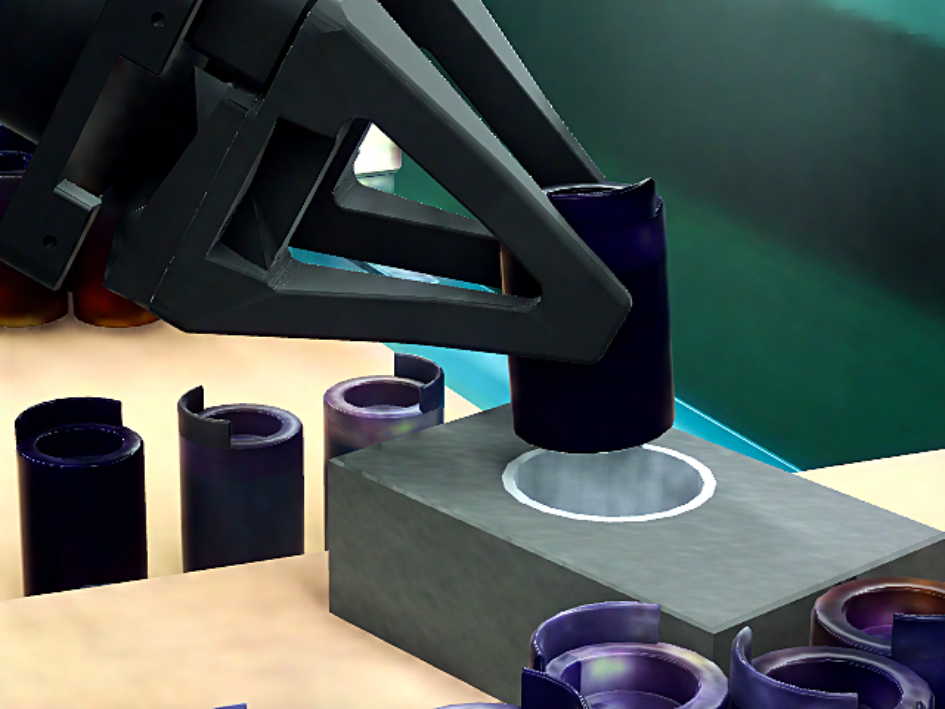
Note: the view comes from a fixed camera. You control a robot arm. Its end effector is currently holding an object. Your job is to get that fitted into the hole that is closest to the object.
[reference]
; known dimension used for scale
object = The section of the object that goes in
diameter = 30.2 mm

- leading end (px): (594, 424)
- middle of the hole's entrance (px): (608, 479)
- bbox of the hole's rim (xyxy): [514, 444, 702, 516]
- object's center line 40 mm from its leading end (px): (581, 221)
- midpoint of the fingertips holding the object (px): (629, 306)
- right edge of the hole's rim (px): (704, 482)
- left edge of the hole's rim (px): (513, 476)
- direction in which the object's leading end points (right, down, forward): [0.07, 0.94, 0.35]
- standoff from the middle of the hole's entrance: 10 mm
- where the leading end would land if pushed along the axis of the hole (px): (592, 473)
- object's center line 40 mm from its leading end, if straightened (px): (599, 220)

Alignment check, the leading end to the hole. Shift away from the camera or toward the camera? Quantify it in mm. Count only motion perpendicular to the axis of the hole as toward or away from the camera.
toward, 3 mm

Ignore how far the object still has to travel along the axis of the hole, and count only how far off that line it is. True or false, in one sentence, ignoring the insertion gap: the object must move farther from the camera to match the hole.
False, it must not move farther from the camera.

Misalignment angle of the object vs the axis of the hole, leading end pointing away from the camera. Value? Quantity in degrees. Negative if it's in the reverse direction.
1

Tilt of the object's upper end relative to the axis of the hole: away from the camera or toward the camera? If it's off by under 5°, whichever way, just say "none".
none

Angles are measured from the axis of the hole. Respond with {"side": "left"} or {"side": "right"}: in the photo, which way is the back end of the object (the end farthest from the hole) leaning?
{"side": "left"}

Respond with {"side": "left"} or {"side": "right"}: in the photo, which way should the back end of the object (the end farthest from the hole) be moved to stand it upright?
{"side": "right"}
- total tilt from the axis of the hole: 5°
